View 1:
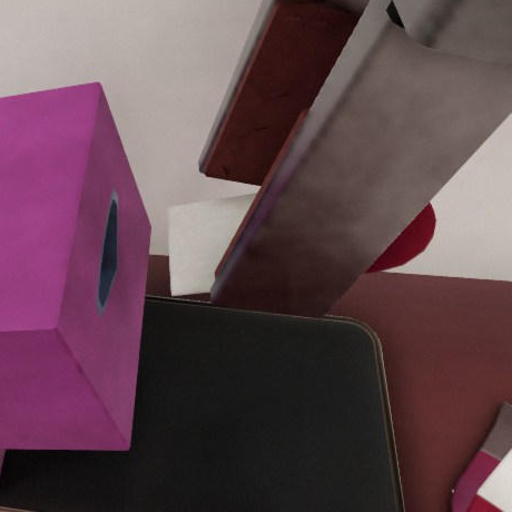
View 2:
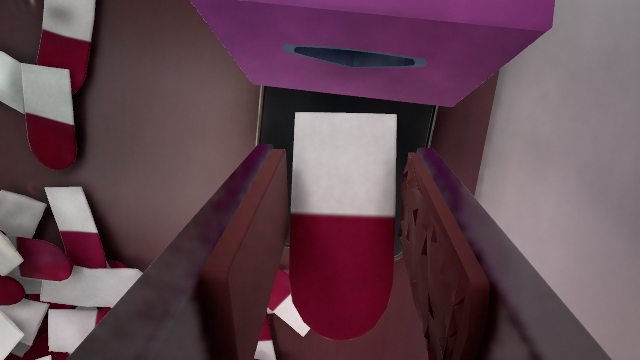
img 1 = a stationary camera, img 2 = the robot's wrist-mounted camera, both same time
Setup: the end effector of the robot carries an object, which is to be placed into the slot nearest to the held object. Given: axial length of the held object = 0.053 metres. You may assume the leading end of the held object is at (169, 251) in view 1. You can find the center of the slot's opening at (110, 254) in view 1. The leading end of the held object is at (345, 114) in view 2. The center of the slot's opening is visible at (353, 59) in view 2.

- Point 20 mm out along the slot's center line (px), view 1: (199, 247)
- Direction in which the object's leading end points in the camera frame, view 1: [-0.96, 0.14, 0.23]
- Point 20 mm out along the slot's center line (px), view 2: (342, 141)
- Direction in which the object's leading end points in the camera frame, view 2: [0.03, -1.00, 0.02]
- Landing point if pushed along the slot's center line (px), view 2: (352, 59)
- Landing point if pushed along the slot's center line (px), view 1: (110, 256)
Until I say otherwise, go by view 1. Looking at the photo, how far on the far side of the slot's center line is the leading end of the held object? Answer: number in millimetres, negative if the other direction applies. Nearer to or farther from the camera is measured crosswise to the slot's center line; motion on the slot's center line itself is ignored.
+0.1
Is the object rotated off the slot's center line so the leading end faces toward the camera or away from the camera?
Toward
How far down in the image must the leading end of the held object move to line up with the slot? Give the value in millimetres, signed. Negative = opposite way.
-0.4
